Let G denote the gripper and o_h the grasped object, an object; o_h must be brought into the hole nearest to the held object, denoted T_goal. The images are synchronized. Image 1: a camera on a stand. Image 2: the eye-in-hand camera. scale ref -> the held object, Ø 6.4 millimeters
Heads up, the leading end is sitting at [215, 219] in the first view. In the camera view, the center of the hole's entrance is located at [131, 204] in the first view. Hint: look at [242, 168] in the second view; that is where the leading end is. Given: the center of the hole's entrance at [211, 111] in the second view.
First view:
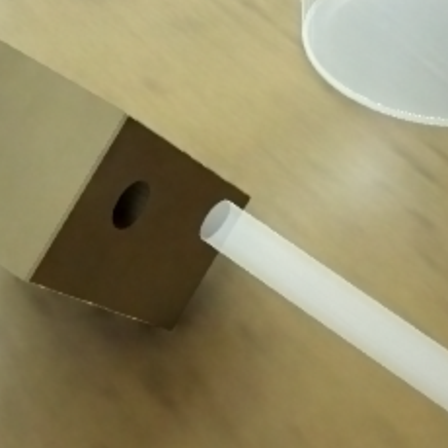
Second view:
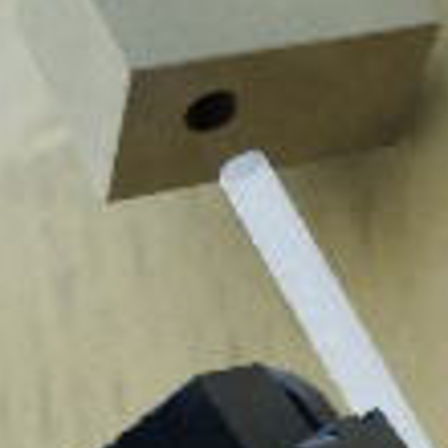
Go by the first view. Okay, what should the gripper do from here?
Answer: Tilt the object's tail end 3.4° toward the top of the picture and 2.9° to the near side, pivoting on its leading end. Move the object 4.5 mm toward the bottom of the picture and 2.7 mm to the far side. Then push it straight in.
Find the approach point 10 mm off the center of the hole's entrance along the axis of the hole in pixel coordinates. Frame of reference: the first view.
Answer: [183, 237]
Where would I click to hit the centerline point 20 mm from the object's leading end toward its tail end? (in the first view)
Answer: [330, 299]
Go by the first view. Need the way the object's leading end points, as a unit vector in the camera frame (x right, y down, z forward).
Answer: [-0.76, -0.50, 0.43]
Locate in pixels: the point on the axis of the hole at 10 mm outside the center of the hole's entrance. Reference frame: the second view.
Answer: [240, 164]
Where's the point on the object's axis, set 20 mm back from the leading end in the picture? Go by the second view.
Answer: [311, 288]
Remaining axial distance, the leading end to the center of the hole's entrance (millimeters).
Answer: 14.2 mm
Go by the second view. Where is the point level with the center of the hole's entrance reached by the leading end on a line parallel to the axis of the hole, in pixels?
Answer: [199, 91]
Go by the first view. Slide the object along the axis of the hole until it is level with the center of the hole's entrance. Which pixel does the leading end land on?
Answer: [139, 173]
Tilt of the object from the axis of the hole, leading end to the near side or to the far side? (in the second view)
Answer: Near side
